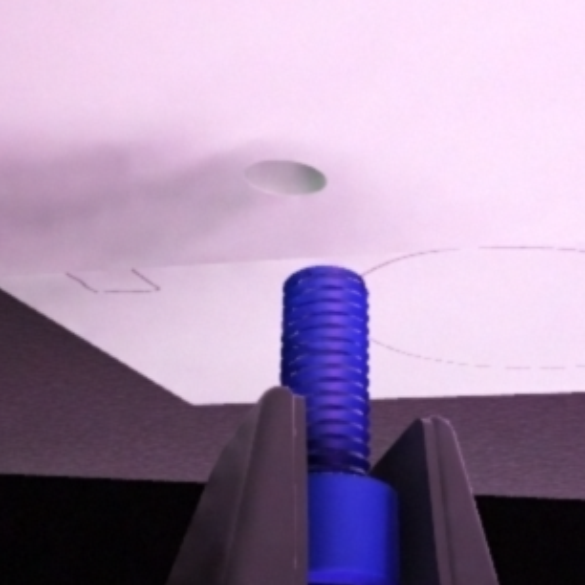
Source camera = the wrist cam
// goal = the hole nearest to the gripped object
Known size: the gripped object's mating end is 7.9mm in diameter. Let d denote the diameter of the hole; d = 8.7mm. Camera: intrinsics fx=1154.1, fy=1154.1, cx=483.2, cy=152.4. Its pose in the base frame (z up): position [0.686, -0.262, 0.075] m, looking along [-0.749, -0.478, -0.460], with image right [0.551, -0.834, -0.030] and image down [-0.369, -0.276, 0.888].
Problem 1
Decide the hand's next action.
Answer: Swing the gripped object's rear end 4 deg left and 9 deg farther from the camera, pivoting on its leading end. Shift the gripped object 5.2 mm left and 14.0 mm farther from the camera. Then push it straight in.
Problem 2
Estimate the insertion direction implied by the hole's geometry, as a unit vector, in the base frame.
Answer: [0.00, 0.00, -1.00]
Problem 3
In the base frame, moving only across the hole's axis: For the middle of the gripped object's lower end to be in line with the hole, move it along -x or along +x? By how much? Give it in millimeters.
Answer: -x, 14.9 mm
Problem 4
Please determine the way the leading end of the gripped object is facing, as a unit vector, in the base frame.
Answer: [-0.18, 0.00, -0.98]
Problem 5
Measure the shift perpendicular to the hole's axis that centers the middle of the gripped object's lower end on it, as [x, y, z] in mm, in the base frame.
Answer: [-14.9, -0.7, 0.0]
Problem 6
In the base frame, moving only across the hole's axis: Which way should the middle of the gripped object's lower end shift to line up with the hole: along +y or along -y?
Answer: -y
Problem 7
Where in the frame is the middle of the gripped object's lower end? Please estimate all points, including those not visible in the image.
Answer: (326, 287)
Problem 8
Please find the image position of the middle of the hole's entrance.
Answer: (285, 179)
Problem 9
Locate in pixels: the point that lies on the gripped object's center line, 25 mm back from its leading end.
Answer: (322, 559)
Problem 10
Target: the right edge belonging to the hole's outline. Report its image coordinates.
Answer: (325, 183)
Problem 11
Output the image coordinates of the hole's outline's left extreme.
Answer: (244, 175)
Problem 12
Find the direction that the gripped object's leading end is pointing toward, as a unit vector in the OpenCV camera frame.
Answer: [-0.07, -0.81, 0.59]
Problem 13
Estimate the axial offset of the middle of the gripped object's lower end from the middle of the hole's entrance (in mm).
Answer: 17.2 mm
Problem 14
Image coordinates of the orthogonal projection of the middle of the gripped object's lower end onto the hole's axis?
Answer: (267, 329)
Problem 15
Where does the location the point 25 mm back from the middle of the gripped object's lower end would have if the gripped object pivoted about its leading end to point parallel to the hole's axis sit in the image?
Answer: (298, 570)
